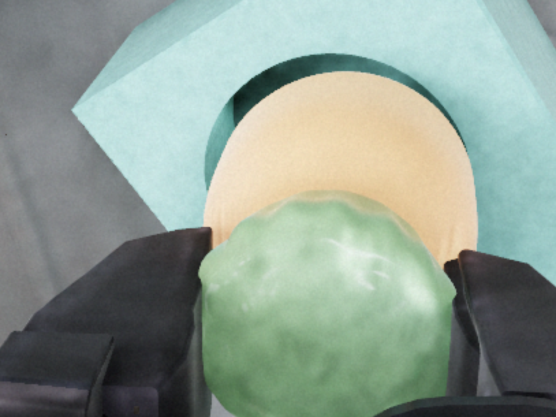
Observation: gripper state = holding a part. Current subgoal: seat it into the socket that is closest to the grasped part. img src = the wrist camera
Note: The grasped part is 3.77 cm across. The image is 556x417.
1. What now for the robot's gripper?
Swing the part's tail end 3 degrees further from the camera, pivoting on its leading end. Move the part 1.7 mm to the left and 1.2 mm further from the camera. Then slide it straight in.

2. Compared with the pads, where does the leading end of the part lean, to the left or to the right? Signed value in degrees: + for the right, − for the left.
4

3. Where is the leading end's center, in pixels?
(346, 193)

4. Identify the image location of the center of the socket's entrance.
(337, 182)

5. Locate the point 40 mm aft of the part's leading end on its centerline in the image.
(321, 341)

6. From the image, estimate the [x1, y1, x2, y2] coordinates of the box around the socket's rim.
[204, 53, 471, 294]

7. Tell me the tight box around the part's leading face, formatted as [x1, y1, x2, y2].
[219, 70, 474, 302]

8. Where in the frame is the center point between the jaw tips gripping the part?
(326, 320)

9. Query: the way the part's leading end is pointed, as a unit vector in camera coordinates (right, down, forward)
[0.09, -0.48, 0.87]

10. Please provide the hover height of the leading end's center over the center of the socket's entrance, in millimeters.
4.8 mm

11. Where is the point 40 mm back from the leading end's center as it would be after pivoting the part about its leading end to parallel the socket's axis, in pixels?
(307, 355)

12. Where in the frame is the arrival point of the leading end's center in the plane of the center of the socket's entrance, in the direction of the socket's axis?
(350, 178)
